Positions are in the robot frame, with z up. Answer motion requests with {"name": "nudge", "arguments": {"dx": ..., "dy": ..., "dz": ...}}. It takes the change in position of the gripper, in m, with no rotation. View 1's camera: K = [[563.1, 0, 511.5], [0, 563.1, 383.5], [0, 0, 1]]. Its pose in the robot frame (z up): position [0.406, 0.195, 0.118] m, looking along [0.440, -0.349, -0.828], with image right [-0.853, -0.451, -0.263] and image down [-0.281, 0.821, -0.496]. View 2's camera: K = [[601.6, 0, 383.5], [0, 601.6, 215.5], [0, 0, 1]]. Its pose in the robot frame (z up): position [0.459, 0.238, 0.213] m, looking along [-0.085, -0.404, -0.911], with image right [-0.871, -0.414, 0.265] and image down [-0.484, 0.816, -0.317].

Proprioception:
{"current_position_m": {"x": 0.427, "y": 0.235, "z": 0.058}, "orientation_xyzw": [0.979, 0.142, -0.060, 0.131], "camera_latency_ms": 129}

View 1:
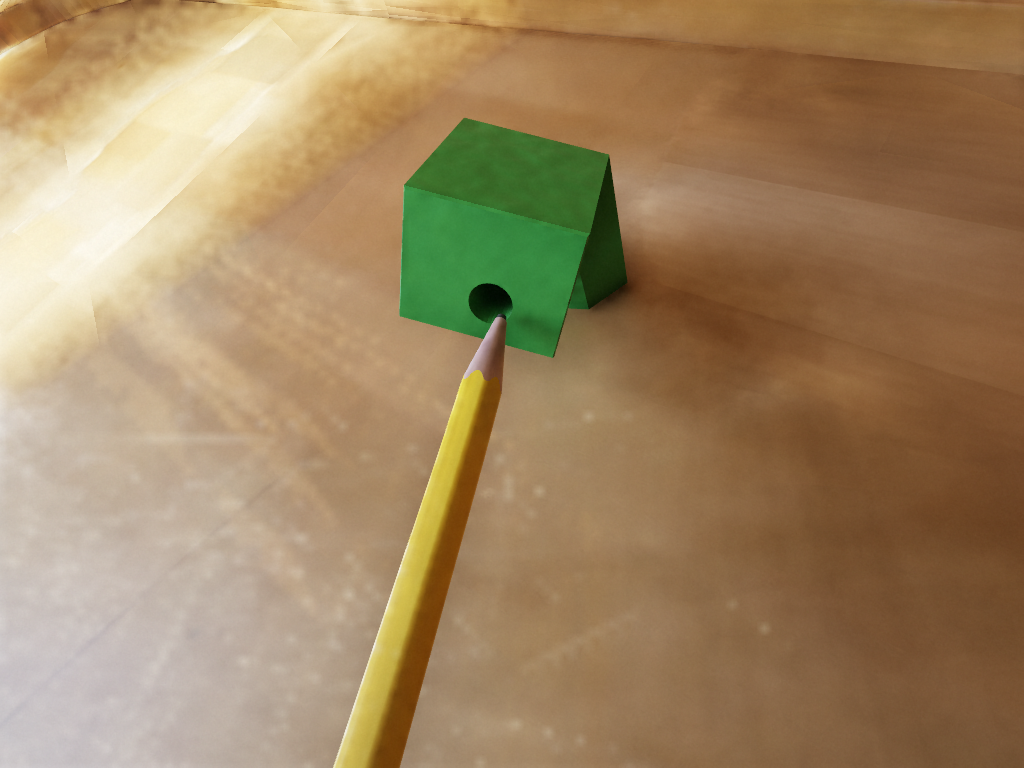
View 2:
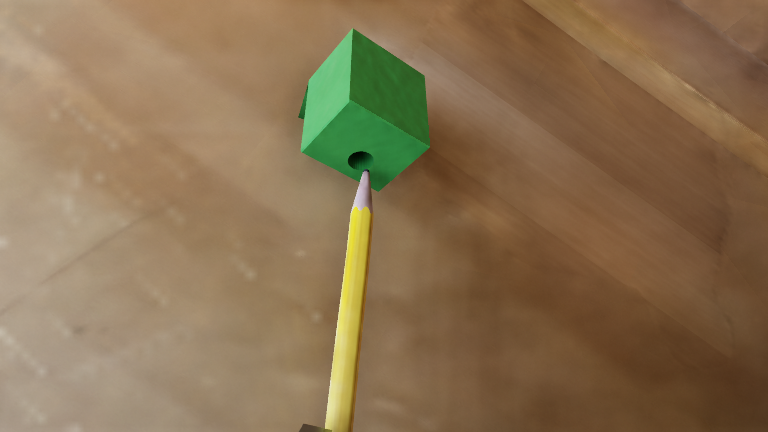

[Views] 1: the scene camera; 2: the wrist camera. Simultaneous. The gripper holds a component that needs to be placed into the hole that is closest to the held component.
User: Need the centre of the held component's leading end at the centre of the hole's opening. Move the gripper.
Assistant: {"name": "nudge", "arguments": {"dx": 0.003, "dy": -0.001, "dz": 0.001}}
